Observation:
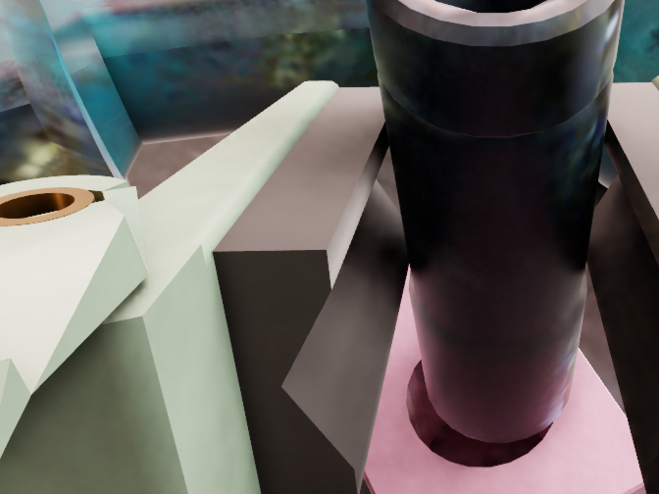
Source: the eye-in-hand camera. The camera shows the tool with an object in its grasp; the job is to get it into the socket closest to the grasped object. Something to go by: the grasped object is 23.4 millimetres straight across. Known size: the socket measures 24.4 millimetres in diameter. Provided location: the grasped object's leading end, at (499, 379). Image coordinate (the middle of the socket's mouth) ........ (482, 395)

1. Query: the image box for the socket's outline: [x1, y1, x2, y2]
[406, 329, 558, 467]
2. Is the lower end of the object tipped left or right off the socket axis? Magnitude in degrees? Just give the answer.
0.5° left
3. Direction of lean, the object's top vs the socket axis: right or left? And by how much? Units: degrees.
0.5° right
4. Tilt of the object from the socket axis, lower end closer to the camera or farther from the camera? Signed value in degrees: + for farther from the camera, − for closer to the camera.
-1.4
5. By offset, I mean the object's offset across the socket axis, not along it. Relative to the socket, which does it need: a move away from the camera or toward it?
toward
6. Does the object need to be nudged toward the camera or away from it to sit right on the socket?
Toward it
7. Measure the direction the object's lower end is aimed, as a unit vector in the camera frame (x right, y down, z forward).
[0.01, 0.54, 0.84]
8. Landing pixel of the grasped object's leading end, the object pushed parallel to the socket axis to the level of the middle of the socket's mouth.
(499, 382)
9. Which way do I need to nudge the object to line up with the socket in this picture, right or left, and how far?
Left, 3 mm
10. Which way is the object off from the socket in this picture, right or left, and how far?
Right, 3 mm
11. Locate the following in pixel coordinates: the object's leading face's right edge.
(571, 375)
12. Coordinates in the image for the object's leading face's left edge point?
(425, 382)
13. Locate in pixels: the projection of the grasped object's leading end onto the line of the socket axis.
(481, 391)
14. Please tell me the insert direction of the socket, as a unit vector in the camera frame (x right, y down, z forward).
[0.02, 0.51, 0.86]
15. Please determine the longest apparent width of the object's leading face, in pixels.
146
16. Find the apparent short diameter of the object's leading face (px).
129
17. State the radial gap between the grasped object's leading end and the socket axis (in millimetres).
4
